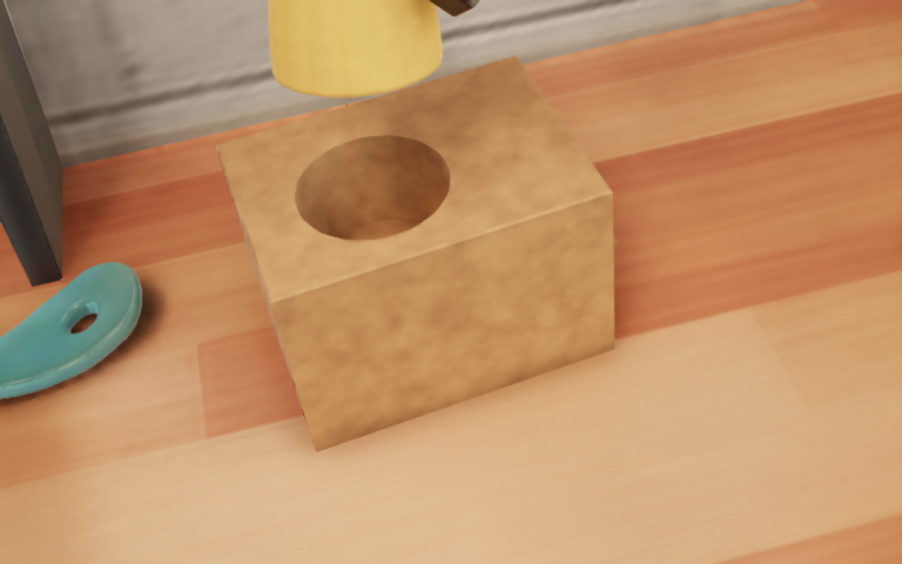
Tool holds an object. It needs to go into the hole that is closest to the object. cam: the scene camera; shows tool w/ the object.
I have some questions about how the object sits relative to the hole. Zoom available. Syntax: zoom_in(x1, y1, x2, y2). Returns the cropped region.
zoom_in(140, 0, 540, 400)
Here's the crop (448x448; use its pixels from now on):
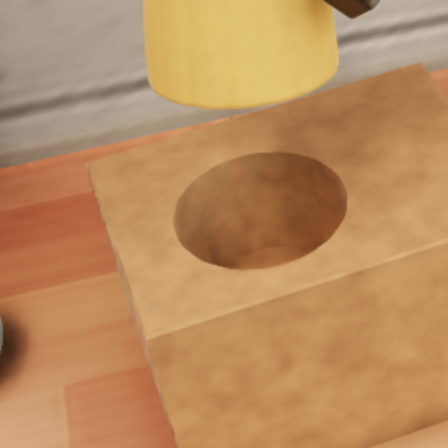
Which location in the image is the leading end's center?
(244, 73)
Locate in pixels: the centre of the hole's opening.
(260, 208)
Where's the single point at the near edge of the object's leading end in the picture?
(253, 110)
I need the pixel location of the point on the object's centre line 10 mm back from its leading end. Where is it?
(237, 16)
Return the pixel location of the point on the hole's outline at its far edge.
(249, 154)
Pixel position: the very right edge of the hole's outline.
(346, 191)
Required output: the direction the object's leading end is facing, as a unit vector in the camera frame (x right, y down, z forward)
[0.07, 0.85, 0.53]
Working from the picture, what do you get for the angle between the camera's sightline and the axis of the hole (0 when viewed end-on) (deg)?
50°
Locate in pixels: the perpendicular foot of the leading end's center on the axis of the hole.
(231, 66)
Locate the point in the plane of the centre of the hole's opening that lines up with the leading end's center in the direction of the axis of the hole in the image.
(271, 214)
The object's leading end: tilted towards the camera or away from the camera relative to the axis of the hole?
Towards
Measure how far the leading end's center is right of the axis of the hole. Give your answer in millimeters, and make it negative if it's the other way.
2
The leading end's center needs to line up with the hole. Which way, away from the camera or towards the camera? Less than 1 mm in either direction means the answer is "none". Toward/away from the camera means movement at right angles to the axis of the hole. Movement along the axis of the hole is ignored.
Away
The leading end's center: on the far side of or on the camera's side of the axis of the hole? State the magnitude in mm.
Camera's side, 3 mm
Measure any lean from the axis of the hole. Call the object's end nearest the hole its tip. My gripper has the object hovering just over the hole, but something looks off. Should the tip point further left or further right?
Further right.
